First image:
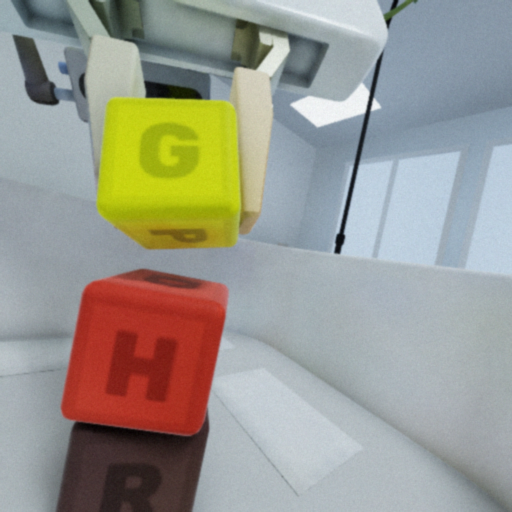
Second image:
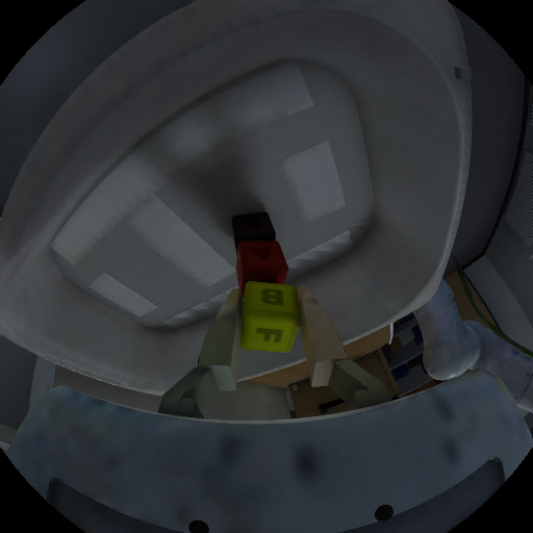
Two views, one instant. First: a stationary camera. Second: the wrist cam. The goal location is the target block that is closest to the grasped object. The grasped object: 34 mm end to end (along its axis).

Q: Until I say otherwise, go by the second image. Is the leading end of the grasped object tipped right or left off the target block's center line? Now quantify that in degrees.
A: right, 8 degrees
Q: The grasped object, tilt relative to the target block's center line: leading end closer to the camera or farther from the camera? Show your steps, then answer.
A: If it were straight, the grasped object would be seen about 58° from end-on
It's seen about 39° from end-on
Its back end leans 58 - 39 = 19° closer to the camera, so its leading end points farther from the camera
So: farther
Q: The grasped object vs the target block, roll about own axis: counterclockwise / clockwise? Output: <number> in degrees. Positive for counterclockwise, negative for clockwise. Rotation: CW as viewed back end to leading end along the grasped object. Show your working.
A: Across its leading end, its midline runs from [245, 298] to [290, 302]
Matched to the target block, that would run from [245, 298] to [290, 302]
So it's rolled about 0°
So: 0
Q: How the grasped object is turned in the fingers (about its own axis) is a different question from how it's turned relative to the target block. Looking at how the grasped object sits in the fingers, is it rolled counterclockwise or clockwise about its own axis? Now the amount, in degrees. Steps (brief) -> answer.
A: Across its leading end, its midline runs from [245, 298] to [290, 302]
Square in the fingers, that would run from [245, 301] to [290, 299]
So it's rolled about 10° clockwise
So: clockwise, 10 degrees
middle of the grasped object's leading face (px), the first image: [182, 236]
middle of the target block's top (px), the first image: [173, 282]
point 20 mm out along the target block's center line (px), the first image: [186, 216]
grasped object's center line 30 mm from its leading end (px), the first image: [183, 149]
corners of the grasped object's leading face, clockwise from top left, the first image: [93, 216], [238, 214], [236, 248], [144, 251]
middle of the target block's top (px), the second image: [264, 285]
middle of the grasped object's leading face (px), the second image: [268, 300]
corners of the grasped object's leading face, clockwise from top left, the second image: [247, 279], [295, 284], [286, 318], [243, 315]
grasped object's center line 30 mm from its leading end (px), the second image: [268, 331]
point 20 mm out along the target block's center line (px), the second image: [270, 307]
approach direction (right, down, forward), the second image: [-0.21, -0.73, 0.65]
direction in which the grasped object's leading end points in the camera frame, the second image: [-0.01, -0.50, 0.86]
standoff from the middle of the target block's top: 13.9 mm
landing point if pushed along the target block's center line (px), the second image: [264, 285]
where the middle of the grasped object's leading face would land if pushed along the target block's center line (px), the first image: [173, 281]
